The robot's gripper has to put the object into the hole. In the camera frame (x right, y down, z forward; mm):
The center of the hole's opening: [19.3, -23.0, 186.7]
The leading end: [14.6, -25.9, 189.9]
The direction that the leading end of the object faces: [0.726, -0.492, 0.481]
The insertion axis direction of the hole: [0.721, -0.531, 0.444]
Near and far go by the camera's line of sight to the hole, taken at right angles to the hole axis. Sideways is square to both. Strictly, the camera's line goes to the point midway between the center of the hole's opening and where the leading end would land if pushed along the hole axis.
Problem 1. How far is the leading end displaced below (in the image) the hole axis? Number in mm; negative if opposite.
-5
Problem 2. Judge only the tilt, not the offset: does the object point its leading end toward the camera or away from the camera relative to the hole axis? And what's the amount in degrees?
away, 2°
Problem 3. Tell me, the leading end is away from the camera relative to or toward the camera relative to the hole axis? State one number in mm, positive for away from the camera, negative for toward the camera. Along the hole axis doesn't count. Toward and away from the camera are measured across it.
4
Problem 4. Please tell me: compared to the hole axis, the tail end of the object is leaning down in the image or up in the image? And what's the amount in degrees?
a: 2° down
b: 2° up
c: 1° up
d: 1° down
b
